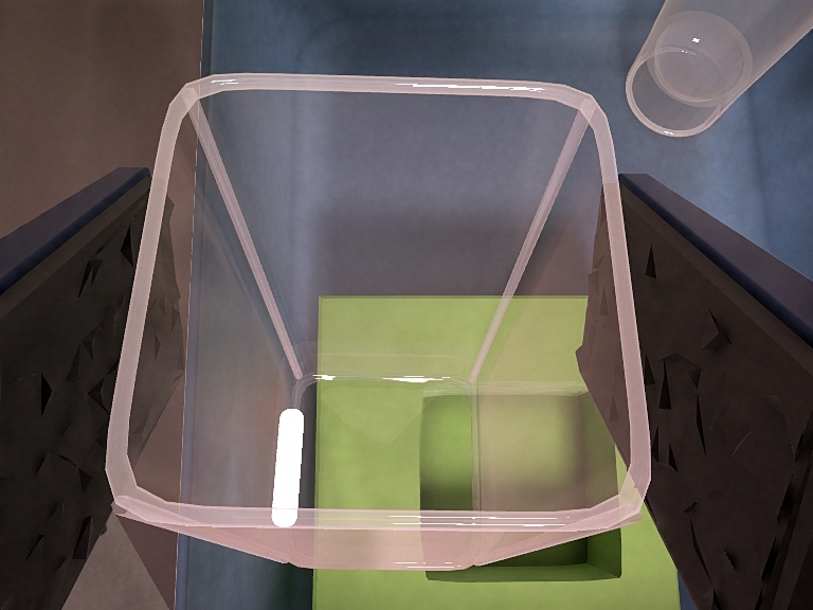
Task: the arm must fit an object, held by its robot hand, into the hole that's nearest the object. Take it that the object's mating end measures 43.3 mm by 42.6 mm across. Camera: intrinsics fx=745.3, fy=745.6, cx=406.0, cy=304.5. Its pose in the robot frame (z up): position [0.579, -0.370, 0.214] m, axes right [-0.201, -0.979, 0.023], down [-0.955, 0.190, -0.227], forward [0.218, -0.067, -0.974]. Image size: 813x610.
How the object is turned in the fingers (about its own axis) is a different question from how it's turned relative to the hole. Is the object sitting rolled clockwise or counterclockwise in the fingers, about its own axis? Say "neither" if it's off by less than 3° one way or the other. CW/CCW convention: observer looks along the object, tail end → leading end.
neither
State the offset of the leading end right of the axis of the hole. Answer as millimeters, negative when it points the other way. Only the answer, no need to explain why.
-30
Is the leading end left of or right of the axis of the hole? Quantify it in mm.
Left, 30 mm
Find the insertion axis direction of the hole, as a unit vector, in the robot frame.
[0.00, 0.00, -1.00]
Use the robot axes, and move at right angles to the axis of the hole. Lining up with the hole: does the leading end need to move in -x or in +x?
-x
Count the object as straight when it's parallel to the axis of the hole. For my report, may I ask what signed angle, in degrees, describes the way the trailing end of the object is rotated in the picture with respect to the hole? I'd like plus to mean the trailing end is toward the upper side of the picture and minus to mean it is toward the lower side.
+11.0°
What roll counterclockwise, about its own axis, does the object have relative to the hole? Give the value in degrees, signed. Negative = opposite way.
-1.3
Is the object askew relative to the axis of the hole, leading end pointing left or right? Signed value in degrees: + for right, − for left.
-0.5
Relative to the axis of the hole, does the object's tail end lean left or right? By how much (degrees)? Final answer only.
Right, 0.5°
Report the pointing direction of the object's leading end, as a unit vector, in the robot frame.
[-0.19, 0.05, -0.98]
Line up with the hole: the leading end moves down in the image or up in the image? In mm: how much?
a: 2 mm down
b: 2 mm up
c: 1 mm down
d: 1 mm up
a
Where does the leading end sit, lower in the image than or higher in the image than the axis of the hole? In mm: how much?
Higher, 2 mm
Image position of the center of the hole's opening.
(518, 478)
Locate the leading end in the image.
(383, 467)
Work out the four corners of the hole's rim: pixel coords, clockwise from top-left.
(418, 381), (610, 380), (624, 580), (420, 582)
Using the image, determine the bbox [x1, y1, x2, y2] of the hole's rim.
[418, 380, 624, 582]
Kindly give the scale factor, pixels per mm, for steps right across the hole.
4.4
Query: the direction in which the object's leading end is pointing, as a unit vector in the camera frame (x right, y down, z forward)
[-0.03, 0.41, 0.91]
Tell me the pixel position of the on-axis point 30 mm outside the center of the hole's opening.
(546, 478)
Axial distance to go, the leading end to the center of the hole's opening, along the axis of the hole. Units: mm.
Hard to tell from nearly end-on: about 0 to 16 mm. A look from the side would settle it.
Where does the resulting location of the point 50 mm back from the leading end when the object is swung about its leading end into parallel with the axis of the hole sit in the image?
(381, 462)
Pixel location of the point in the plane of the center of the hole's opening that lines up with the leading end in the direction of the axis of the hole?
(384, 467)
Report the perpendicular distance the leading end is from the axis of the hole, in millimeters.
30 mm
